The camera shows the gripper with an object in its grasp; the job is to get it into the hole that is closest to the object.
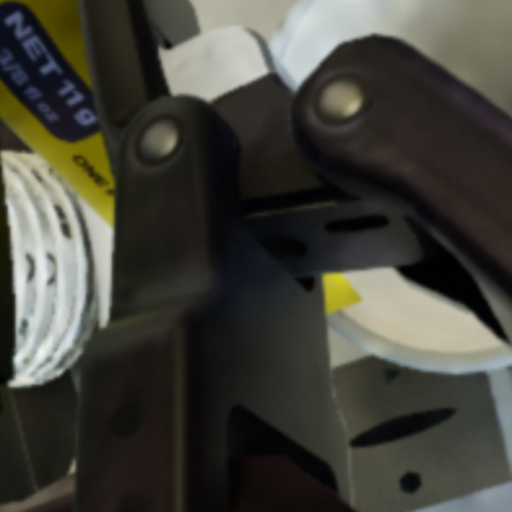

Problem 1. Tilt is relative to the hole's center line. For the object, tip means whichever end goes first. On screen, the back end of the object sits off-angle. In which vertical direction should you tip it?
Down
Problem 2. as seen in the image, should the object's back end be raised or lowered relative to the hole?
it should be lowered.
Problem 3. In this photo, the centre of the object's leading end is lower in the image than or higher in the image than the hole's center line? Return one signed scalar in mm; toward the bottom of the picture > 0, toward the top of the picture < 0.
+3.5
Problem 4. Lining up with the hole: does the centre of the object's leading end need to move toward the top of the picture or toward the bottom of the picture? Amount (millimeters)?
3.5 mm up
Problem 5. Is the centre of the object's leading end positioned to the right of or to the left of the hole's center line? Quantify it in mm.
0.9 mm right
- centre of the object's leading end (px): [294, 325]
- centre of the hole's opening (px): [400, 427]
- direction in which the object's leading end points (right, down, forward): [0.56, 0.58, 0.60]
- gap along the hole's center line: 67.9 mm
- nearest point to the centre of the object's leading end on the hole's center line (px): [288, 311]
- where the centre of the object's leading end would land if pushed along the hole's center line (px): [405, 439]
